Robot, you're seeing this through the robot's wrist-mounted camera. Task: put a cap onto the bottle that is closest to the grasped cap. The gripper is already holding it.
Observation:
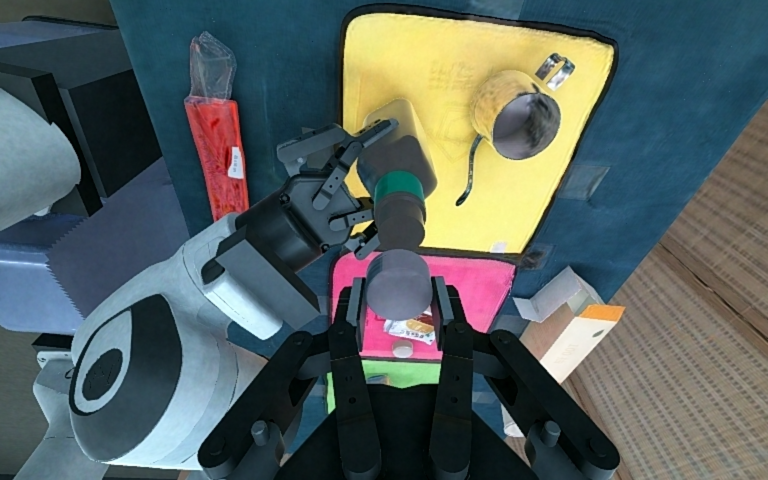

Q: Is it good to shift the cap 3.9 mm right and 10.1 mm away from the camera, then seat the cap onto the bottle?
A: No. That move goes the wrong way. Swing the cap's back end 7 degrees away from the camera, pivoting on its leading end. Shift the cap 3.9 mm right and 10.1 mm toward the camera. Then slide it straight on.
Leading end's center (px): (397,275)
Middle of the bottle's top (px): (401,235)
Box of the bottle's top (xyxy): [377, 215, 424, 253]
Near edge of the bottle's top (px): (400,215)
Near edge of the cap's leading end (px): (395,248)
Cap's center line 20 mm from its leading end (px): (398,297)
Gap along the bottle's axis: 27.8 mm
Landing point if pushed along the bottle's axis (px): (396,247)
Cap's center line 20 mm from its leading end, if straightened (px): (399,300)
